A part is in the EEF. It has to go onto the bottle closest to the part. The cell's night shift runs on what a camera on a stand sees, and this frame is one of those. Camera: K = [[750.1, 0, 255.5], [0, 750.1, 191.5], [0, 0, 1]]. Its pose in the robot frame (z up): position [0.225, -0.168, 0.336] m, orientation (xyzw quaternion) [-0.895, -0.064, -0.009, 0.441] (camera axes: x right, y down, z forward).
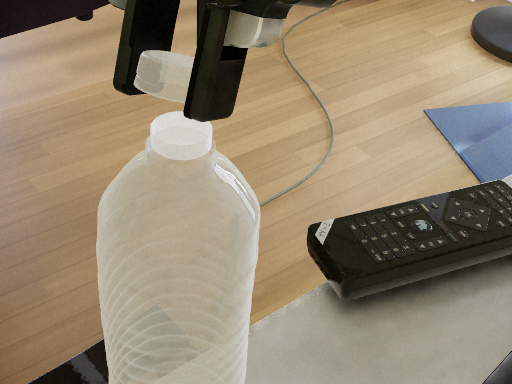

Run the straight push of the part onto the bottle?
Not yet. Swing the part's top 10.6 deg left and 17.9 deg to the near side, pivoting on its bottom. Move the part 2.8 mm right and 2.3 mm to the near side. Then guide it straight on.
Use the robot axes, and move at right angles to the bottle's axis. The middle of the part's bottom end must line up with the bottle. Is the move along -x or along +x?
+x
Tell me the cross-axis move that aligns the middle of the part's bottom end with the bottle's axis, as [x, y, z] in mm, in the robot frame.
[3.2, -1.8, 0.0]
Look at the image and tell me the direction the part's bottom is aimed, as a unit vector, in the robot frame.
[-0.13, -0.33, -0.94]
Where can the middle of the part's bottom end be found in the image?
x=173, y=92
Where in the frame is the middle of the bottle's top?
x=181, y=127
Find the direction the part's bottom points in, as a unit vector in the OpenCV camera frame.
[-0.23, 0.92, 0.31]
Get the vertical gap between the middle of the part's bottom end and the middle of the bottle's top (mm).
12.8 mm
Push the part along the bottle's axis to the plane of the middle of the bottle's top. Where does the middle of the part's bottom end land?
x=173, y=123
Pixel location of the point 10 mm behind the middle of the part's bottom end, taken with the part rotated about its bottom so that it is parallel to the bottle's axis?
x=174, y=66
